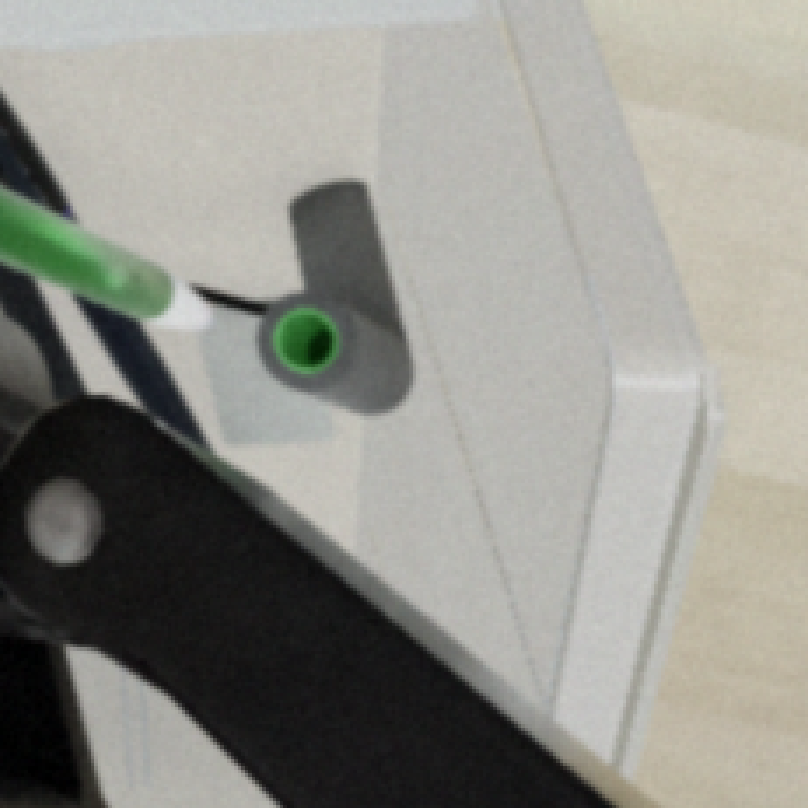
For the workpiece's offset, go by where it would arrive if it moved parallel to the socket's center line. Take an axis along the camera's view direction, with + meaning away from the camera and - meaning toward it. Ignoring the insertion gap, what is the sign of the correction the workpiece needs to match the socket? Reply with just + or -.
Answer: -
